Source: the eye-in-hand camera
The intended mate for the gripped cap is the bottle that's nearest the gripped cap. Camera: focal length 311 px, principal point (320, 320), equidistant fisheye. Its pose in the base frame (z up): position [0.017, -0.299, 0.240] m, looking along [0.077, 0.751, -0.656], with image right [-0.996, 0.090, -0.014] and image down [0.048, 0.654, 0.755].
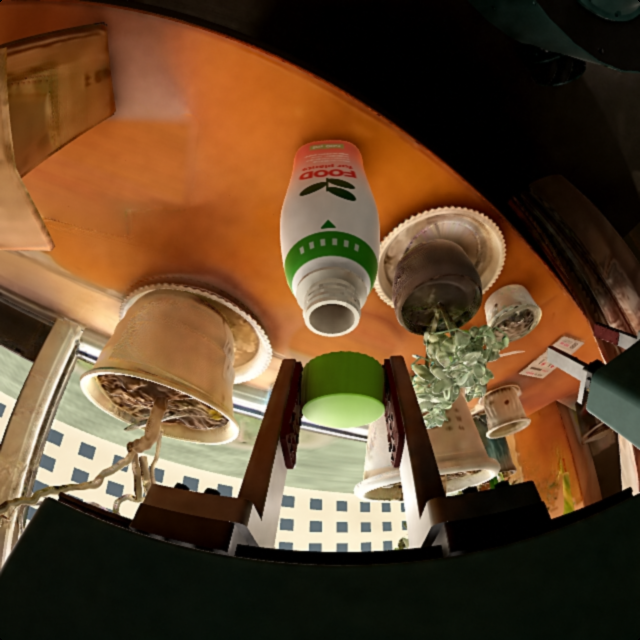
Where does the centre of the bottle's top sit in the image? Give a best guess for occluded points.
(331, 319)

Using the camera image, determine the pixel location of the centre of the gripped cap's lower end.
(342, 375)

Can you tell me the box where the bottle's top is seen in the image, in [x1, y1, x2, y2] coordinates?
[304, 300, 359, 336]

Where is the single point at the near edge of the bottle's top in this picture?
(331, 300)

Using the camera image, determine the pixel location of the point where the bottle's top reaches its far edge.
(332, 336)

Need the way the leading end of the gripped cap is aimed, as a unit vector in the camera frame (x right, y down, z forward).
[0.02, -0.74, 0.67]

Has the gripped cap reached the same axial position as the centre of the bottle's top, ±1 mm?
No

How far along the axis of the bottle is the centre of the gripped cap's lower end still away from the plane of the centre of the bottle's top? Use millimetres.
29.9 mm

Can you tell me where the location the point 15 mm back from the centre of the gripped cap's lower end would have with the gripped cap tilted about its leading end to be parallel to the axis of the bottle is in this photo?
(343, 410)

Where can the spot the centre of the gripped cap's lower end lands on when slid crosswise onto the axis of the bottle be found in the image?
(332, 377)

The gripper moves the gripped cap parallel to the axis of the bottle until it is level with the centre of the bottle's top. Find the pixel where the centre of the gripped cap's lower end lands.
(340, 316)

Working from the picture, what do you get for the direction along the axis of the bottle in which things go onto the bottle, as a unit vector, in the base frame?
[0.00, 0.00, -1.00]

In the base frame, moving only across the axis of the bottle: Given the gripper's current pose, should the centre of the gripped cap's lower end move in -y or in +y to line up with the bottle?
+y

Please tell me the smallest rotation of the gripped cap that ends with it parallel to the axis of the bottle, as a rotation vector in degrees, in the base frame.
[-1, 0, 0]

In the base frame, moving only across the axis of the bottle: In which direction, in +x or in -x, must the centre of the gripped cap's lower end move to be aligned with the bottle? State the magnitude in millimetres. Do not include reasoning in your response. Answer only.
+x, 4.0 mm

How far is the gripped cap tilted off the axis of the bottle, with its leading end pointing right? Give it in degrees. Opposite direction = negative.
+0.5

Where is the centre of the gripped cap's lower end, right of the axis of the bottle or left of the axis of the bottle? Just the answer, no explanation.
Right

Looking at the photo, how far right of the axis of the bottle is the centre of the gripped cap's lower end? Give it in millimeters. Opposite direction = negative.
+3.9

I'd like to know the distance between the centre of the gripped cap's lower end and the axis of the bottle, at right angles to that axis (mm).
4.3 mm
